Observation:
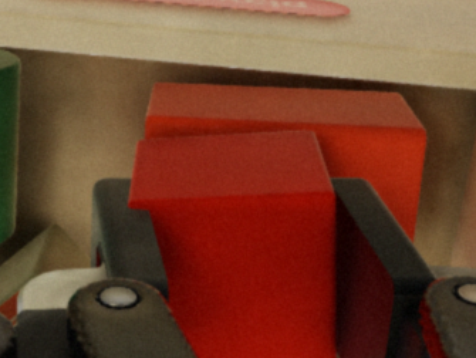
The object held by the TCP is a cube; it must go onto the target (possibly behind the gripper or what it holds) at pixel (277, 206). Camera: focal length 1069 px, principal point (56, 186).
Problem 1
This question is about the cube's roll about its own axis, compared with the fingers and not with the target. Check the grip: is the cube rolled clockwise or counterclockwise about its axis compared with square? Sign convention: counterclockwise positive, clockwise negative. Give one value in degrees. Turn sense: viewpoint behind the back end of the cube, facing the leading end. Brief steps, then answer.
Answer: Across its leading end, its midline runs from (141, 216) to (315, 208)
Square in the fingers, that would run from (141, 207) to (315, 217)
So it's rolled about 6° counterclockwise
So: 6
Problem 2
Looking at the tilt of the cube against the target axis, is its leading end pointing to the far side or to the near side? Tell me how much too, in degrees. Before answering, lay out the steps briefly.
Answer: Leading end at (227, 212)
20 mm back along its center line: (231, 262)
If it were straight, that would be at (229, 255)
The difference has a component of 6.7 px to the far side
At about 5.94 px/mm, that's 6.7 / 5.94 = 1.1 mm
Its back end leans asin(1.1 / 20) = 3° that way, so its leading end points to the near side
So: 3° to the near side
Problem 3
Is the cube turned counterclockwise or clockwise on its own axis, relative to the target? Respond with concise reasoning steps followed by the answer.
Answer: Across its leading end, its midline runs from (141, 216) to (315, 208)
Matched to the target, that would run from (141, 208) to (315, 216)
So it's rolled about 6° counterclockwise
So: counterclockwise
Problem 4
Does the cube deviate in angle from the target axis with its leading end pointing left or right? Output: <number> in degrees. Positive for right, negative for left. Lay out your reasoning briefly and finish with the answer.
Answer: Leading end at (227, 212)
20 mm back along its center line: (231, 262)
If it were straight, that would be at (229, 255)
The difference has a component of 1.7 px right
At about 6.48 px/mm, that's 1.7 / 6.48 = 0.3 mm
Its back end leans asin(0.3 / 20) = 1° that way, so its leading end points left
So: -1
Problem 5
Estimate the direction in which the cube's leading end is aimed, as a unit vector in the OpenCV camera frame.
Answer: [0.12, -0.37, 0.92]
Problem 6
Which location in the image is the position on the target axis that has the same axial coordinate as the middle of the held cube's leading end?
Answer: (278, 209)
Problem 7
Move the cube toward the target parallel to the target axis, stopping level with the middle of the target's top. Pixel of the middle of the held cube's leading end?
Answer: (227, 209)
